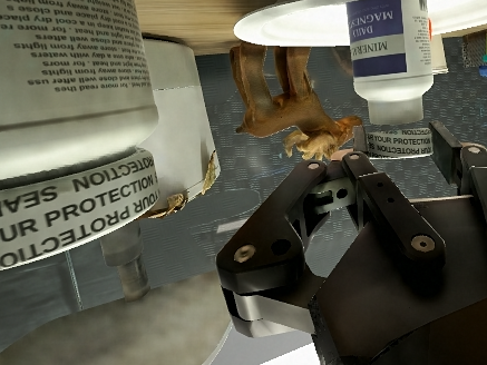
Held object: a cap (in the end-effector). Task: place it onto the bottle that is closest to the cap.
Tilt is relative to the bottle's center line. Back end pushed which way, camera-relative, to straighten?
Away from the camera.
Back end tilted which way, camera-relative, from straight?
Toward the camera.
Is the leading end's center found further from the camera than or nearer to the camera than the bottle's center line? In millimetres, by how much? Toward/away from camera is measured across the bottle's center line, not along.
Unclear from this view: somewhere between 4.0 mm nearer and 12.0 mm further. A closer look or another angle would help.
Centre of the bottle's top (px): [396, 119]
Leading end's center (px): [397, 130]
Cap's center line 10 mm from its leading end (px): [398, 147]
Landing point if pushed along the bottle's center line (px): [396, 119]
